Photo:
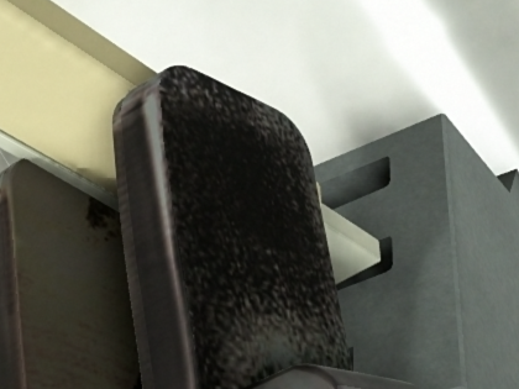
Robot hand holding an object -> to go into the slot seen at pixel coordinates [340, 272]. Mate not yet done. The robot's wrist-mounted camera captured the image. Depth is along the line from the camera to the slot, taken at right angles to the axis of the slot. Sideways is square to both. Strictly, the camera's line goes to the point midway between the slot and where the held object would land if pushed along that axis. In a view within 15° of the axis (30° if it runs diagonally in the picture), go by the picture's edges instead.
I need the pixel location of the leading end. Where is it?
(343, 270)
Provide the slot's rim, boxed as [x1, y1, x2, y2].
[290, 237, 392, 307]
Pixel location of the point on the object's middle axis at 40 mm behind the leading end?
(78, 109)
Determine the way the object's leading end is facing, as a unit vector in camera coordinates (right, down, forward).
[0.67, 0.45, 0.59]
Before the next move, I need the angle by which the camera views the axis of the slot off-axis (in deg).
46°
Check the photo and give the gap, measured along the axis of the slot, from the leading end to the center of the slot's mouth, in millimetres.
7.8 mm
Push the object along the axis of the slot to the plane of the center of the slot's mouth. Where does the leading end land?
(376, 299)
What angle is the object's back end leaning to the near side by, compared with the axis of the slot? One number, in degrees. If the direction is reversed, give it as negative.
-4
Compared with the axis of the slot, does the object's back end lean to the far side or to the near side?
far side
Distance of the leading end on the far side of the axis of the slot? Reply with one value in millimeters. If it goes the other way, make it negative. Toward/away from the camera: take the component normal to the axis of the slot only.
-8.3
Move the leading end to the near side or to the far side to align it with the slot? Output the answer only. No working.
far side
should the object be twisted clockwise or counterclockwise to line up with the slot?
clockwise
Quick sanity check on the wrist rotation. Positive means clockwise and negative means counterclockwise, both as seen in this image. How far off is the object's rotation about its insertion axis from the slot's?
-3°
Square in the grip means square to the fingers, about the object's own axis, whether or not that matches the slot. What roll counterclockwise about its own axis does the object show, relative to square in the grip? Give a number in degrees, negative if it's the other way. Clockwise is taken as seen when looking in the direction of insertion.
3
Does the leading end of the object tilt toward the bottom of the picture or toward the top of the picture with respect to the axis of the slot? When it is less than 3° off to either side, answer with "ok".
up
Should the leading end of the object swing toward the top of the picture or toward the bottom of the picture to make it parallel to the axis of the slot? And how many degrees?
down, 7°
